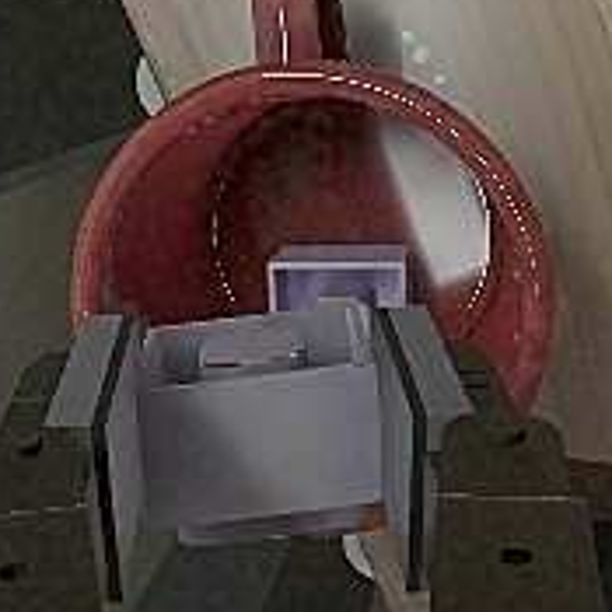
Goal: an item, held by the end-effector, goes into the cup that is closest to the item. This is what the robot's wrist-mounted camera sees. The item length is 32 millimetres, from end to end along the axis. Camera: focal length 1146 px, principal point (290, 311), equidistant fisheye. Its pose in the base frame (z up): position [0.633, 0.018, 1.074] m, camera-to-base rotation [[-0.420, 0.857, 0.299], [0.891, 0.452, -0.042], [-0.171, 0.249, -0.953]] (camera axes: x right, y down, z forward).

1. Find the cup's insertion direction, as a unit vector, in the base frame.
[0.00, 0.00, -1.00]
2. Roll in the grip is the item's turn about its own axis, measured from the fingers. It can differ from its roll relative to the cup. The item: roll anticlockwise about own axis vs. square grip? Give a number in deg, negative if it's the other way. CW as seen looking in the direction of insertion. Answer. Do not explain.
6
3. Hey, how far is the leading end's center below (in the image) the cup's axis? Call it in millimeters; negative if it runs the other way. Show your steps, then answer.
Leading end at (259, 374), cup at (304, 312)
Gap along the axis ≈ 37.6 mm
Pushed straight in, it lands at (298, 313)
Its miss has a component of 1.8 px toward the bottom of the picture
Scale that way ≈ 5.19 px/mm
Offset = 1.8 / 5.19 = 0.3 mm
Final answer: 0.3
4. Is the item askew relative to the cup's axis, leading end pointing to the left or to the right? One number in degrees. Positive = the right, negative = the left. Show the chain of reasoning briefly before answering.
Leading end at (259, 374)
30 mm back along its center line: (261, 444)
If it were straight, that would be at (214, 443)
The difference has a component of 46.3 px to the right
At about 7.5 px/mm, that's 46.3 / 7.5 = 6.2 mm
Its back end leans asin(6.2 / 30) = 12° that way, so its leading end points to the left
Final answer: -12
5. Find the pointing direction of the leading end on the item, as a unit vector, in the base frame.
[0.09, -0.18, -0.98]
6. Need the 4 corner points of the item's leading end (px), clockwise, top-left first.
(148, 328), (354, 301), (367, 419), (167, 444)
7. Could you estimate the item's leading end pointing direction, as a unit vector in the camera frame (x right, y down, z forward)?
[-0.04, -0.25, 0.97]
